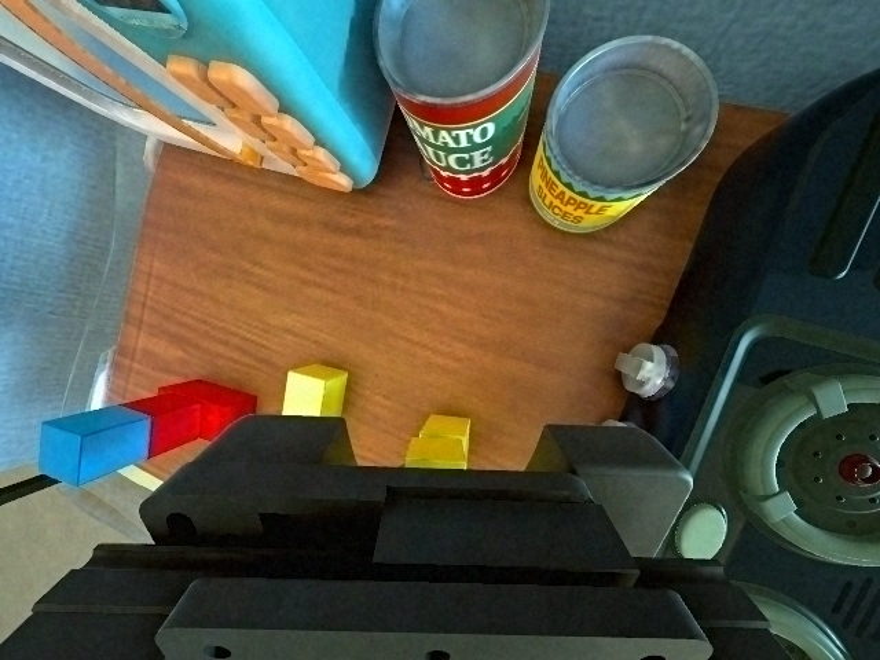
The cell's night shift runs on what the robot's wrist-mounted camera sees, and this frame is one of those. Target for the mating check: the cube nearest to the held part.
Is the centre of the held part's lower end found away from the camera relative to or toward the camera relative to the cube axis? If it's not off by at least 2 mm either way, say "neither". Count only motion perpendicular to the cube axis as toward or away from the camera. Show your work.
Leading end at (435, 462), cube at (441, 456)
Gap along the axis ≈ 6.0 mm
Pushed straight on, it lands at (437, 457)
Its miss has a component of 1.8 px away from the camera
Scale that way ≈ 1.54 px/mm
Offset = 1.8 / 1.54 = 1.2 mm
Answer: neither
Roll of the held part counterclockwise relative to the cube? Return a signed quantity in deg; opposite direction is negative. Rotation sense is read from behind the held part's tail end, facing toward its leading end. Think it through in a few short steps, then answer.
Across its leading end, its midline runs from (409, 461) to (461, 463)
Matched to the cube, that would run from (409, 461) to (461, 463)
So it's rolled about 0°
Answer: 0
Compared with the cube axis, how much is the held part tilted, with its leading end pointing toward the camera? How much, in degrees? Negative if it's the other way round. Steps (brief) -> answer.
Leading end at (435, 462)
10 mm back along its center line: (435, 470)
If it were straight, that would be at (431, 471)
The difference has a component of 2.4 px toward the camera
At about 1.7 px/mm, that's 2.4 / 1.7 = 1.4 mm
Its tail end leans asin(1.4 / 10) = 8° that way, so its leading end points away from the camera
Answer: -8
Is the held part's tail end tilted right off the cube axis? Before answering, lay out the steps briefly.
Leading end at (435, 462)
10 mm back along its center line: (435, 470)
If it were straight, that would be at (431, 471)
The difference has a component of 2.9 px right
At about 1.83 px/mm, that's 2.9 / 1.83 = 1.6 mm
Its tail end leans asin(1.6 / 10) = 9° that way, so its leading end points left
Answer: Yes
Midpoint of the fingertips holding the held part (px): (432, 471)
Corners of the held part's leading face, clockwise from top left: (410, 436), (462, 438), (460, 488), (408, 486)
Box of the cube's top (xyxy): [417, 430, 466, 484]
